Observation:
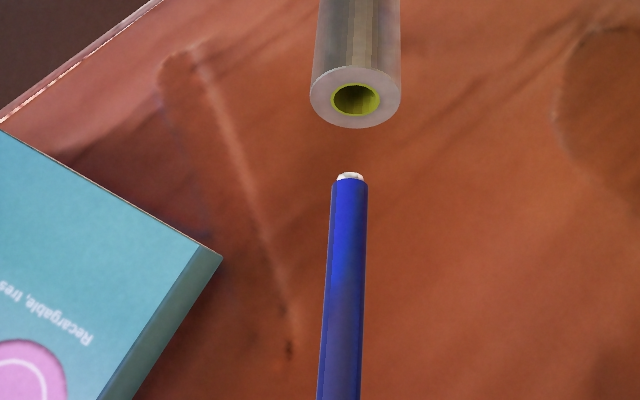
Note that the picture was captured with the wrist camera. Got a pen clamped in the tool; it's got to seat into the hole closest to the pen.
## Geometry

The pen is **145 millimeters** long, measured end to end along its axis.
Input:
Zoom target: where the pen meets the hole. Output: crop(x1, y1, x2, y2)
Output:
crop(220, 0, 530, 310)
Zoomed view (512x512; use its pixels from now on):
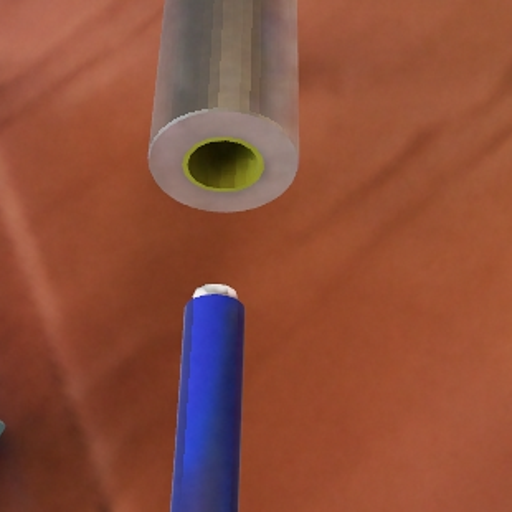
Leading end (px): (215, 294)
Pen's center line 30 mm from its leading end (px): (204, 481)
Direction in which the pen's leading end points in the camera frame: [0.08, -0.89, 0.45]
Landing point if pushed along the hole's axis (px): (223, 136)
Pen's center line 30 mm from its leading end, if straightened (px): (207, 477)

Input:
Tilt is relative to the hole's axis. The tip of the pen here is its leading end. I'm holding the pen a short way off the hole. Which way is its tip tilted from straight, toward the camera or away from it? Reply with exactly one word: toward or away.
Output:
toward

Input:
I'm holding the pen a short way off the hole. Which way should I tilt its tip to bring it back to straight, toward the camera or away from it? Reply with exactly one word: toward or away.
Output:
away

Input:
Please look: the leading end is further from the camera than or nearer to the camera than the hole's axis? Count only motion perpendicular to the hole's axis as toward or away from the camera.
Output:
Nearer

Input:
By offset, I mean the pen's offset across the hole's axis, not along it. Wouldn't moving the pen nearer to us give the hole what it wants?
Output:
No

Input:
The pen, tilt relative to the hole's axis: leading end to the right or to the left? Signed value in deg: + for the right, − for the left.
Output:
1

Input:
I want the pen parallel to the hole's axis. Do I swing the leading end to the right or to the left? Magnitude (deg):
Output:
Left, 1°
